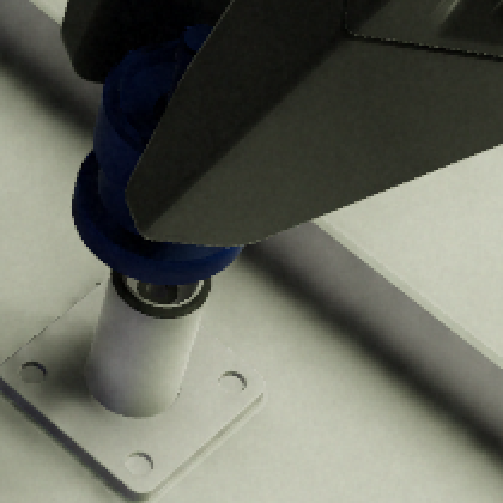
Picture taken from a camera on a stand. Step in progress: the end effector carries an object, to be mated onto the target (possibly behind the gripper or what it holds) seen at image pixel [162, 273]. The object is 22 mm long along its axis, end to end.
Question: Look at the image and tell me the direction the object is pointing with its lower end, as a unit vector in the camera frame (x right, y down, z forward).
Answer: [-0.08, 0.63, 0.77]

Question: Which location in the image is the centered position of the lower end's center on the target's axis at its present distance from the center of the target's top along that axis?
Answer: x=174, y=228

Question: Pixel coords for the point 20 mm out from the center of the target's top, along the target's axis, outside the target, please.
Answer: x=205, y=119

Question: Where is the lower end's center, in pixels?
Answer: x=158, y=217

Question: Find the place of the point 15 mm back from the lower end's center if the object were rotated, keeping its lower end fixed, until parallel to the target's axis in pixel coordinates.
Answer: x=191, y=99

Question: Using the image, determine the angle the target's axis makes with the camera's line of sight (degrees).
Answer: 38 deg

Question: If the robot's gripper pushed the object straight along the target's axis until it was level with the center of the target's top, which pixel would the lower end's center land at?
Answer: x=146, y=262

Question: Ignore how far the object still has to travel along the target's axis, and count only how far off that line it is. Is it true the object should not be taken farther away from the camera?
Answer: Yes

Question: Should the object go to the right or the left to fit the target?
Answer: It should go to the right.

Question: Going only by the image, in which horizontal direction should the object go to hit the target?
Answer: Rightward

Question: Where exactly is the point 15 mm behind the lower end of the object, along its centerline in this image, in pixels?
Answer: x=189, y=97

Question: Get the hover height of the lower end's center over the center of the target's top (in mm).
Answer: 6.1 mm
